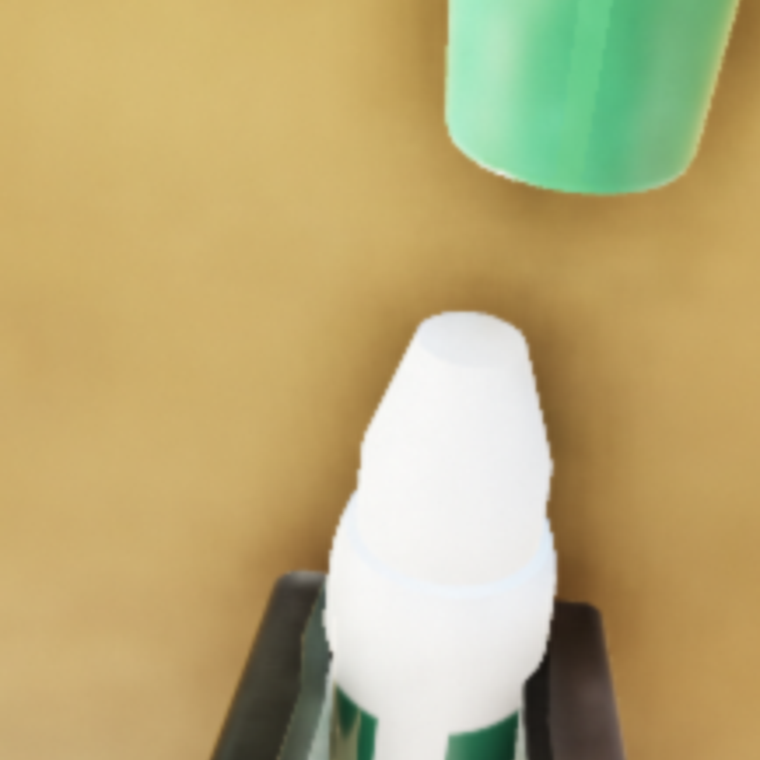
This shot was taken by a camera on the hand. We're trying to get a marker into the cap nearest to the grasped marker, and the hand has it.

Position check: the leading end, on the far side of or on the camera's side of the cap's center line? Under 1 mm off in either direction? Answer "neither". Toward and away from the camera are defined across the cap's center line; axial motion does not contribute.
far side

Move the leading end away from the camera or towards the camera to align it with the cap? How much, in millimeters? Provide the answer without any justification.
2.3 mm towards

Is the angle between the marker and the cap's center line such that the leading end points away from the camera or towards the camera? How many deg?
4° away

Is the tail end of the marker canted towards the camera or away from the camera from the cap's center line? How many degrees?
4° towards

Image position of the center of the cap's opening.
(569, 137)

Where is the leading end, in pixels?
(471, 339)

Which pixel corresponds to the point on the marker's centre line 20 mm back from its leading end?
(443, 560)

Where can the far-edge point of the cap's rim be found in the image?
(572, 95)

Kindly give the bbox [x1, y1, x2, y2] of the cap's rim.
[458, 93, 682, 189]

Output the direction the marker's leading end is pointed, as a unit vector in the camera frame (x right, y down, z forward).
[0.10, -0.93, -0.35]

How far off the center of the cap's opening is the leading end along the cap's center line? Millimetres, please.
18.0 mm

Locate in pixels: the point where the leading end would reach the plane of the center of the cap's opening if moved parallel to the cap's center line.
(499, 114)
